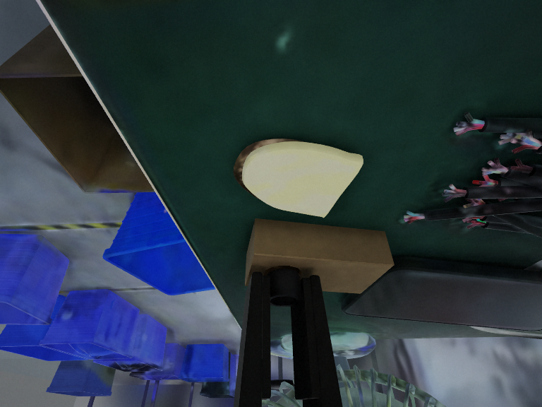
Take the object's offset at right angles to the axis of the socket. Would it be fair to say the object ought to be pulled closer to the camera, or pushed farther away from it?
pushed

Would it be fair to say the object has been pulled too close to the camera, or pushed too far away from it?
pulled

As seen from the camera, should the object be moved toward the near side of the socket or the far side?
far
